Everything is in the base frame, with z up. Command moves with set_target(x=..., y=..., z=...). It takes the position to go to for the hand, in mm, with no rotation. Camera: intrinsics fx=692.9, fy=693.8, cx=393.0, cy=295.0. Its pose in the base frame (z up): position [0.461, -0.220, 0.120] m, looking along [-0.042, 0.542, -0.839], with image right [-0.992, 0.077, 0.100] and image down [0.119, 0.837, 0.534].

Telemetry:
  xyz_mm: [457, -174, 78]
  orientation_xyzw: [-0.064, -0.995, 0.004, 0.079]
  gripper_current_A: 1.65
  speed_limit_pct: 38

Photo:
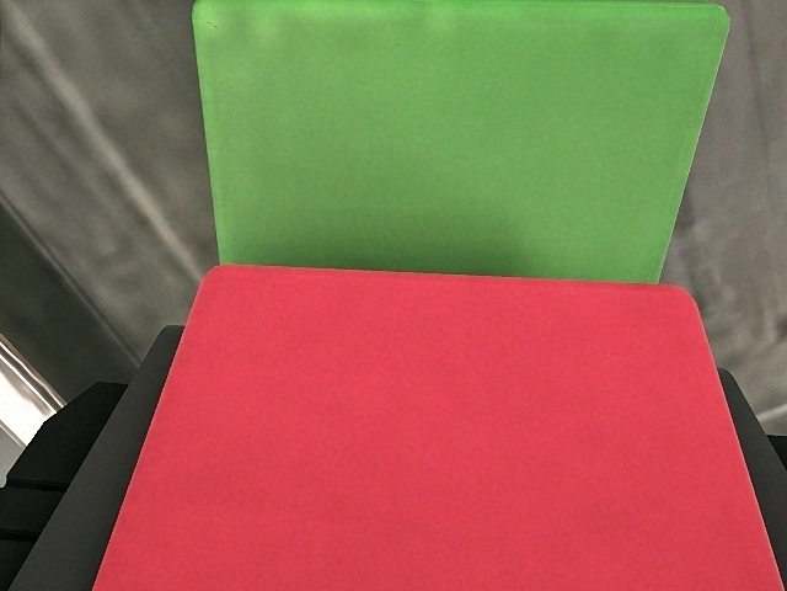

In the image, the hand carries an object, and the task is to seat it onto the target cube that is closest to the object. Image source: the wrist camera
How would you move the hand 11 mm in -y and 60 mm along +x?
set_target(x=517, y=-185, z=78)
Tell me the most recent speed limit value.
38%
